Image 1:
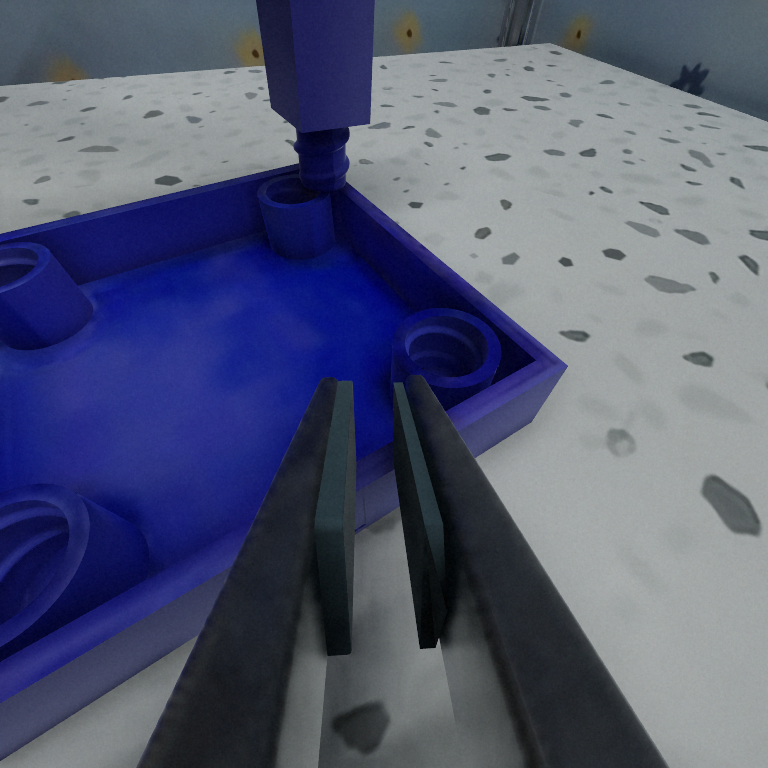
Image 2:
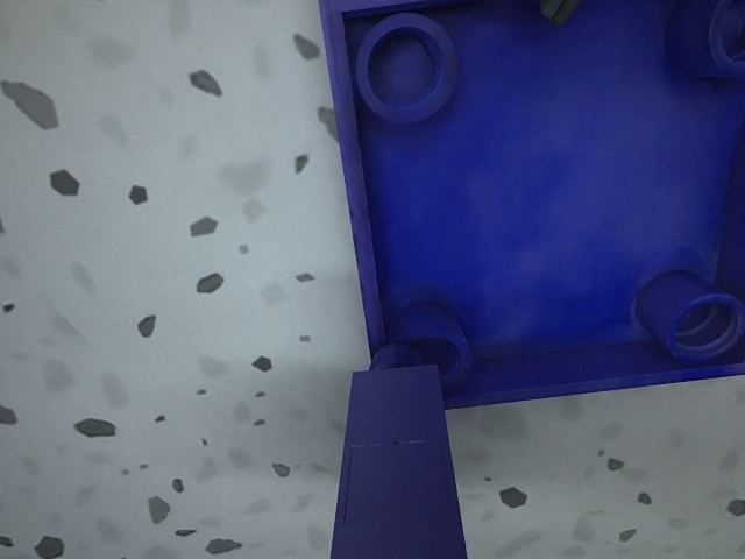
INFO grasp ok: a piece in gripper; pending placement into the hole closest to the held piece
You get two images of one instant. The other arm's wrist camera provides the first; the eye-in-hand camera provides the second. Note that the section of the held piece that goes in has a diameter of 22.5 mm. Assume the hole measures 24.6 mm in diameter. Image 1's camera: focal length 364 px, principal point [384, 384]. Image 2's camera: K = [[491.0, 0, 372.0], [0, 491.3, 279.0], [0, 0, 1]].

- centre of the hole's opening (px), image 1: [293, 190]
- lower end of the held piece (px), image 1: [323, 181]
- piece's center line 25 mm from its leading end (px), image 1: [319, 117]
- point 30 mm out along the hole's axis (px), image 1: [279, 111]
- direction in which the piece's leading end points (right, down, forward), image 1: [-0.07, 0.62, 0.78]
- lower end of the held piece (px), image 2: [398, 363]
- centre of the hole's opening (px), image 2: [431, 362]
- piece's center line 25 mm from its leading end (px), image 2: [399, 401]
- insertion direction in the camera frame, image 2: [-0.03, -0.40, 0.91]
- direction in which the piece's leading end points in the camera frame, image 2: [0.03, -0.40, 0.92]
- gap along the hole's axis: 2 mm
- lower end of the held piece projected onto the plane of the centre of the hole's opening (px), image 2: [397, 361]
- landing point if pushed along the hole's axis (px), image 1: [323, 185]

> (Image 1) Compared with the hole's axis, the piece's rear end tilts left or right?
right

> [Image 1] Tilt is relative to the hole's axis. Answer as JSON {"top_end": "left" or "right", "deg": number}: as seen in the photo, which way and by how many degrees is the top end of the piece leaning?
{"top_end": "right", "deg": 3.5}

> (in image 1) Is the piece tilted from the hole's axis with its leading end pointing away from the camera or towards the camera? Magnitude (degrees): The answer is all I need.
0.7° towards

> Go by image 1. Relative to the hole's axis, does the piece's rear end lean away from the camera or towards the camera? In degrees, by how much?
0.7° away

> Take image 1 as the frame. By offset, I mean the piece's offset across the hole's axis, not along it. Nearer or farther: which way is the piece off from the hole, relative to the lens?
Farther

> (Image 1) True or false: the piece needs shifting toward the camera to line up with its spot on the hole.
True

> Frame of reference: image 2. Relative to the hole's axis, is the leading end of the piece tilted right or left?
right

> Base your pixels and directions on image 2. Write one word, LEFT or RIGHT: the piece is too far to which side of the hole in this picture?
LEFT

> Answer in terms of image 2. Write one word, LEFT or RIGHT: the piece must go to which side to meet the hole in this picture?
RIGHT
